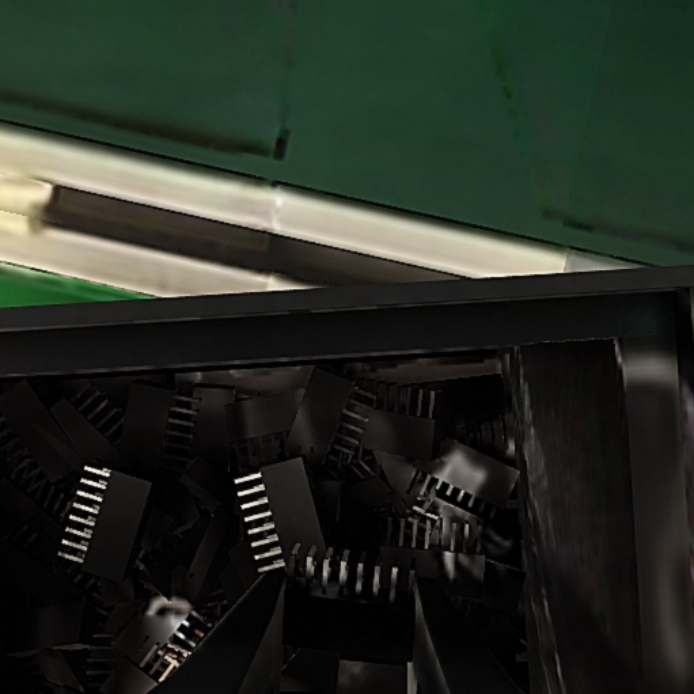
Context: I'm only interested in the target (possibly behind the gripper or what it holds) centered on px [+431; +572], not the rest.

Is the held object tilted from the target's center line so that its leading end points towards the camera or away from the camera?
Towards
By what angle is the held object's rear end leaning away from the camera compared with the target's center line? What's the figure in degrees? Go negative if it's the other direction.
11
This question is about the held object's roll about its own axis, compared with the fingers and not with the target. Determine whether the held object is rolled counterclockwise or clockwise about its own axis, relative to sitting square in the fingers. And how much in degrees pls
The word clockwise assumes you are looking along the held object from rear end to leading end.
1 degree clockwise
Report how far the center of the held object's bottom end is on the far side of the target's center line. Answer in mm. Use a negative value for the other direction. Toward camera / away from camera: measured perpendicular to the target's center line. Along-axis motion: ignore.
-5
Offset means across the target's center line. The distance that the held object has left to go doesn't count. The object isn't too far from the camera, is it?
No, it isn't.
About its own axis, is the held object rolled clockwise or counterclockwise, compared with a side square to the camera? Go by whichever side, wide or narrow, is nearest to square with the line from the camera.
Counterclockwise
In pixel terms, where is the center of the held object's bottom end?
(352, 592)
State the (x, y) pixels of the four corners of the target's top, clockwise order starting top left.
(380, 545), (486, 554), (482, 599), (376, 589)
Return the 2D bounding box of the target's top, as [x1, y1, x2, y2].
[376, 545, 486, 599]
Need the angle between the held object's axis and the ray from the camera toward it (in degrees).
30
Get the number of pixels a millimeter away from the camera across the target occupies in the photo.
5.1
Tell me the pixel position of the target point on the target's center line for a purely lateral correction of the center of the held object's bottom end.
(436, 630)
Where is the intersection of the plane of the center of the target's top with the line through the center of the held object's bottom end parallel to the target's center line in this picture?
(365, 542)
